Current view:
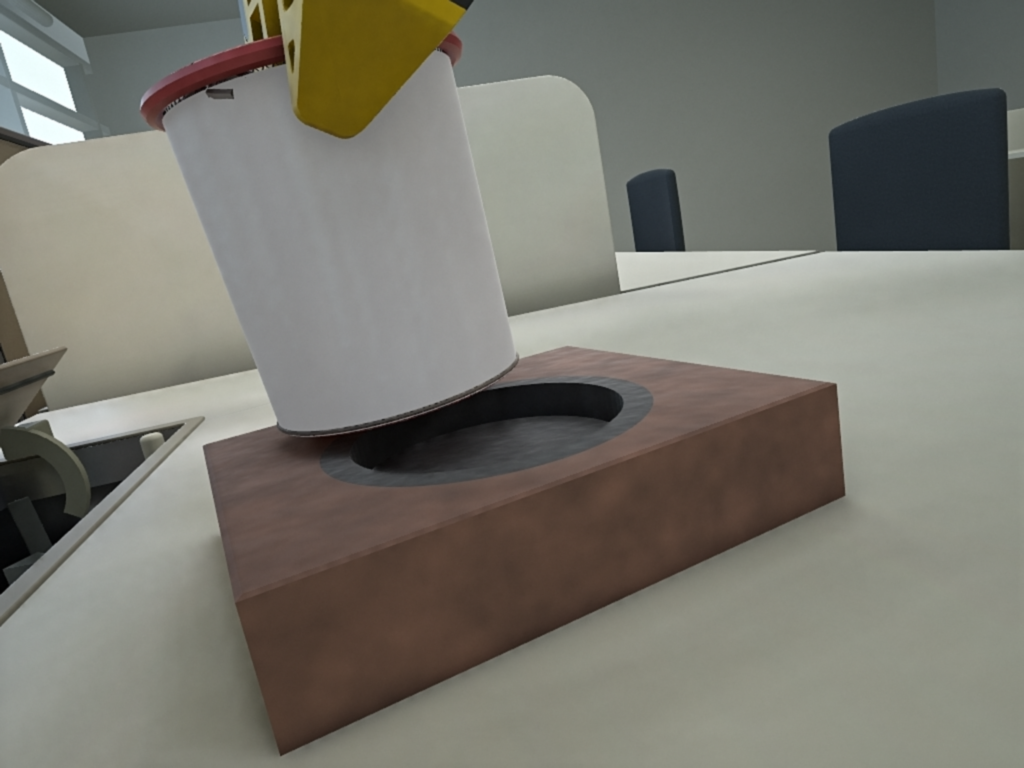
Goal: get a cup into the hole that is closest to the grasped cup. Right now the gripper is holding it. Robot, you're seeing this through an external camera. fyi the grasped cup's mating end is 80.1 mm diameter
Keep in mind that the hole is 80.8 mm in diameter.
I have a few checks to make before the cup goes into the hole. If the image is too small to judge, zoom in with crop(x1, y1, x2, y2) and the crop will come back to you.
crop(100, 0, 700, 600)
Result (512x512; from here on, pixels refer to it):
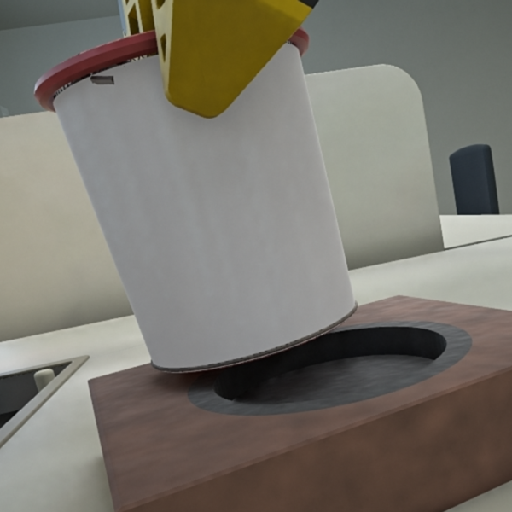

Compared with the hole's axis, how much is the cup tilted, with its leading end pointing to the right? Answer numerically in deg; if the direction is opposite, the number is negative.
+4.1

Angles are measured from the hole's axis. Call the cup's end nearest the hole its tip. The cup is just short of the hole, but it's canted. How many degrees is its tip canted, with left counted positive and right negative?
-4.1°

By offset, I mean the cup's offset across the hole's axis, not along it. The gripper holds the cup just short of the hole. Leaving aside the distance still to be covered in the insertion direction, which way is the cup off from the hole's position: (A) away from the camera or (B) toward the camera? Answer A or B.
A

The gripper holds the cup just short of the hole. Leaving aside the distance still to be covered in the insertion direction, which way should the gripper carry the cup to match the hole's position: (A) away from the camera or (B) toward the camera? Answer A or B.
B

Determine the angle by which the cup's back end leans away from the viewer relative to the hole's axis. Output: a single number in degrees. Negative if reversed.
-1.3
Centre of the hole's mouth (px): (329, 359)
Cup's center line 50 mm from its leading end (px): (218, 204)
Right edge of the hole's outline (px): (441, 335)
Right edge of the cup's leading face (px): (357, 306)
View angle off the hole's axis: 74.9°
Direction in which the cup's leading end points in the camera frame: [0.24, 0.94, 0.25]
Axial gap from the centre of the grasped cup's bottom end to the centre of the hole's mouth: 8.4 mm
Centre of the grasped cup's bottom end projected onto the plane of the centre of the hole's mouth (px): (262, 354)
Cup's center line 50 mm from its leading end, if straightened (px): (228, 202)
